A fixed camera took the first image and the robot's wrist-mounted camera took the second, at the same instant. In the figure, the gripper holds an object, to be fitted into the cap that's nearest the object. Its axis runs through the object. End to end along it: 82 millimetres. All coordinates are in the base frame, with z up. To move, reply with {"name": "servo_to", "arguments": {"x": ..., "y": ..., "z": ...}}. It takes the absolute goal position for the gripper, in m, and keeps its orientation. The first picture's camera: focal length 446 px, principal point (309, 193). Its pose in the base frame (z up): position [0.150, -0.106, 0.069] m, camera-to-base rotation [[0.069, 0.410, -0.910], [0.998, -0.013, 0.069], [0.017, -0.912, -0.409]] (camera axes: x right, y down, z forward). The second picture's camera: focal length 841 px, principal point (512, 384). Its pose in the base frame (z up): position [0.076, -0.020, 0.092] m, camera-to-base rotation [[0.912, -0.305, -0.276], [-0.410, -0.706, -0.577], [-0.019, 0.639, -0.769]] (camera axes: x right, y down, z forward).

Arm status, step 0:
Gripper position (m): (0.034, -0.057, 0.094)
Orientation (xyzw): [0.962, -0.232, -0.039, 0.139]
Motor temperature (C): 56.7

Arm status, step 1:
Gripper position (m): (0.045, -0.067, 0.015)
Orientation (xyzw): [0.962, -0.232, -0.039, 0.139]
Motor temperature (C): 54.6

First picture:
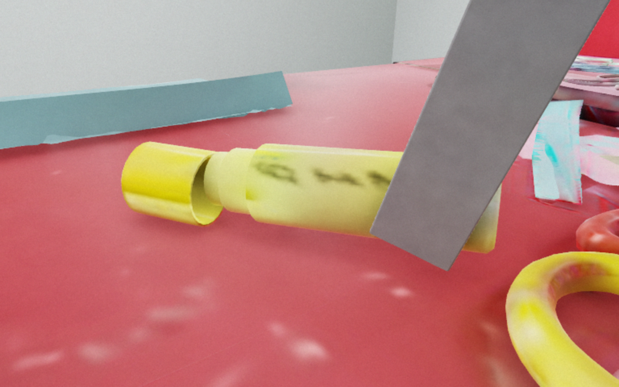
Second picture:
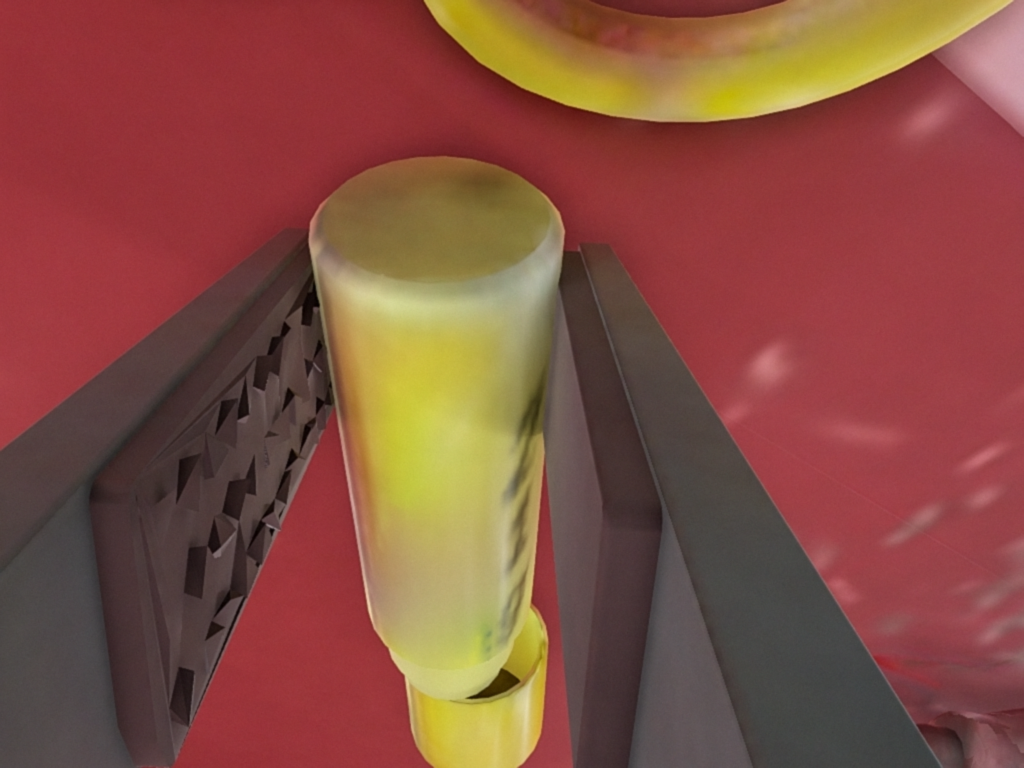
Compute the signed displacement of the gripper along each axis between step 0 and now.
(0.011, -0.010, -0.079)

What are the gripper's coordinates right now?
(0.045, -0.067, 0.015)

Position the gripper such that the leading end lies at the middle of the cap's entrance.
{"name": "servo_to", "arguments": {"x": 0.048, "y": -0.070, "z": 0.012}}
